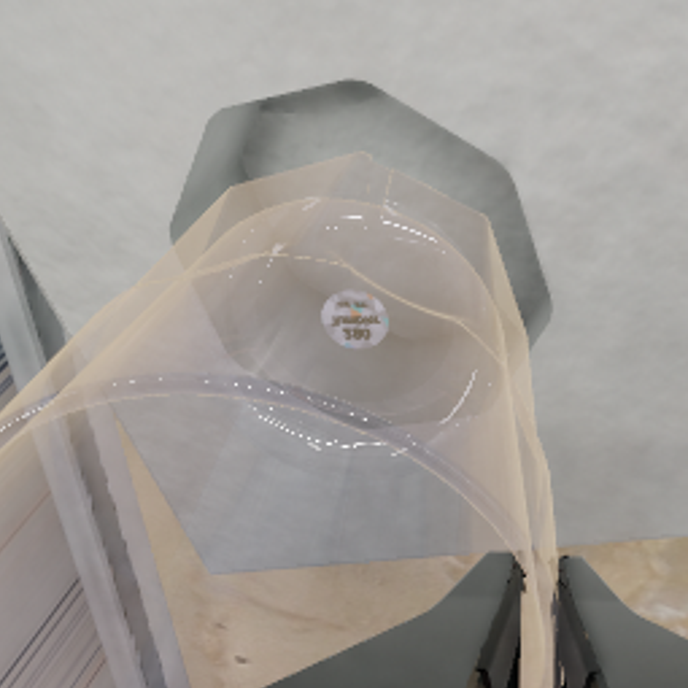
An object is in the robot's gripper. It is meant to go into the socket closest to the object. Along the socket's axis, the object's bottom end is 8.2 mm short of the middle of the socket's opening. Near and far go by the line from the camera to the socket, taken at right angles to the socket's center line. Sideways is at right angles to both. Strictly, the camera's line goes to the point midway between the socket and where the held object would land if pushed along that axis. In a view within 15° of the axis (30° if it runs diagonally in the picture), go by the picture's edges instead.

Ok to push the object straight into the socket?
No. Swing the object's back end 7° left and 7° to the far side, pivoting on its leading end. Move the object 4 mm left. Then guide it straight in.
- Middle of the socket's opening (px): (358, 273)
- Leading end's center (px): (357, 311)
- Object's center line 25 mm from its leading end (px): (334, 382)
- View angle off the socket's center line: 36°
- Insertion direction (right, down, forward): [0.20, -0.61, 0.76]
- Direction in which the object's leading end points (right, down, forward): [0.04, -0.59, 0.80]
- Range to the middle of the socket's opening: 23.3 cm
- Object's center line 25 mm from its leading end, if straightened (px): (312, 385)
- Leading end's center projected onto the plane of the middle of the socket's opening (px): (371, 290)
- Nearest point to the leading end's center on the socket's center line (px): (344, 294)
